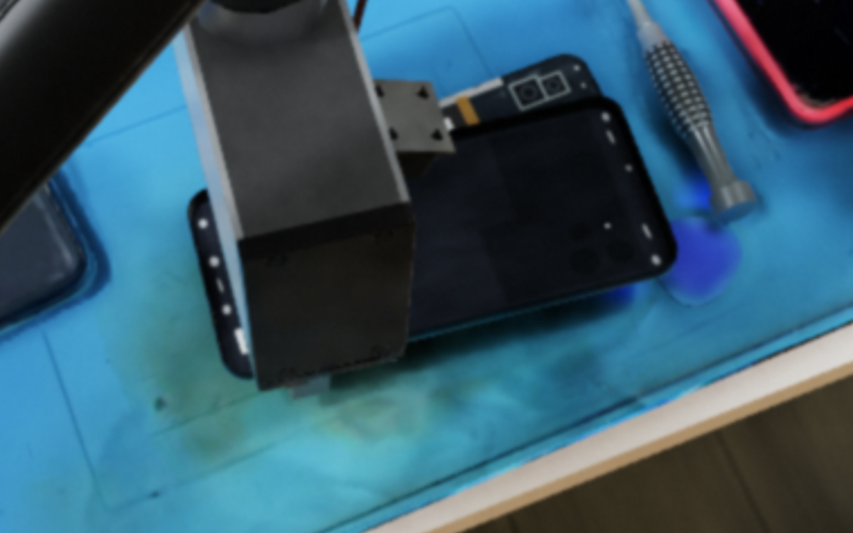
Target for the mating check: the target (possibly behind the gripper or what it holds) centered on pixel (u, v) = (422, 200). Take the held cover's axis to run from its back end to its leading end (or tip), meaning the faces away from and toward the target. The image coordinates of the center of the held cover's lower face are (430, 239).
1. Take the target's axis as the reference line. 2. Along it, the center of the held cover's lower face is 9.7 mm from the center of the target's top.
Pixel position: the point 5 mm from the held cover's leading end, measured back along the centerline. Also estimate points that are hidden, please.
(430, 233)
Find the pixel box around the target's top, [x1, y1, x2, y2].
[181, 45, 665, 371]
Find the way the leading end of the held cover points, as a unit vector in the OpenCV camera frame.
[0.01, 0.50, 0.87]
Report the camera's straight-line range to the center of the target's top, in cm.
58.9 cm
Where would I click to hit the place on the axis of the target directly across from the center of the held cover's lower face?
(422, 189)
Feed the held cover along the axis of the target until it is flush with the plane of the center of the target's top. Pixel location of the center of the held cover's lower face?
(430, 250)
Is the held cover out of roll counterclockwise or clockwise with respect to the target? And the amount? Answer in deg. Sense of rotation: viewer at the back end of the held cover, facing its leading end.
Clockwise, 7.5°
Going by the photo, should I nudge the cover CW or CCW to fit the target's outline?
Nudge it 7.5° CCW.
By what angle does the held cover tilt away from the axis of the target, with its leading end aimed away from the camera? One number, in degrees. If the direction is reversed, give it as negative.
-4.1
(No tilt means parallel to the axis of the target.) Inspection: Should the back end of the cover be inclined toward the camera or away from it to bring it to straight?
The back end should be inclined 4.1° toward the camera.
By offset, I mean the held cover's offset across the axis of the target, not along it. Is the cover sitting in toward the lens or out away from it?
in
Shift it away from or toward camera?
Away
